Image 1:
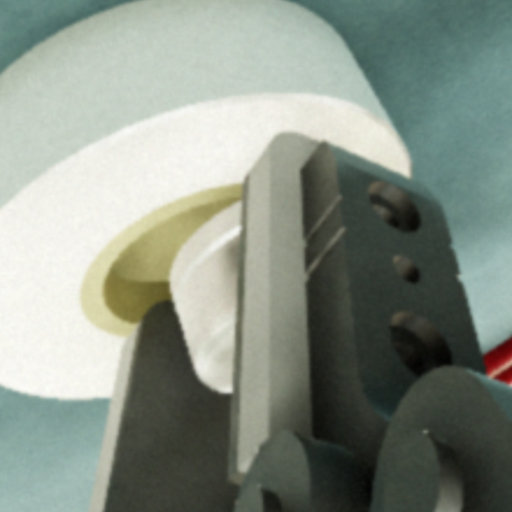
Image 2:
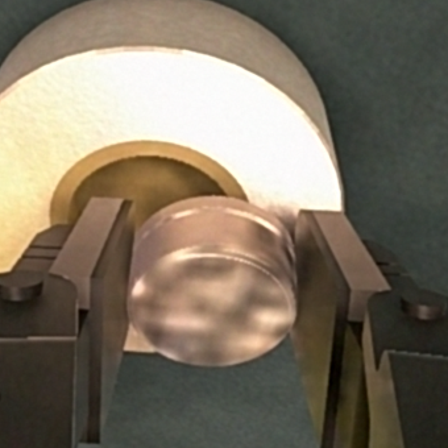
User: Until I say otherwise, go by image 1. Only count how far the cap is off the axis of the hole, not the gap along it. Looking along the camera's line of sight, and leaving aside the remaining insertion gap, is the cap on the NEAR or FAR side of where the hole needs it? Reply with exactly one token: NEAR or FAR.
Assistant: NEAR
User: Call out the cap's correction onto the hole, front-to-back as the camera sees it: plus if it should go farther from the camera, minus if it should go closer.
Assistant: +6.4 mm
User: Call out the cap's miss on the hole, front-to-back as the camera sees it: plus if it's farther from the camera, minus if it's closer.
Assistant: -6.4 mm
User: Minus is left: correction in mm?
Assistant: -9.2 mm
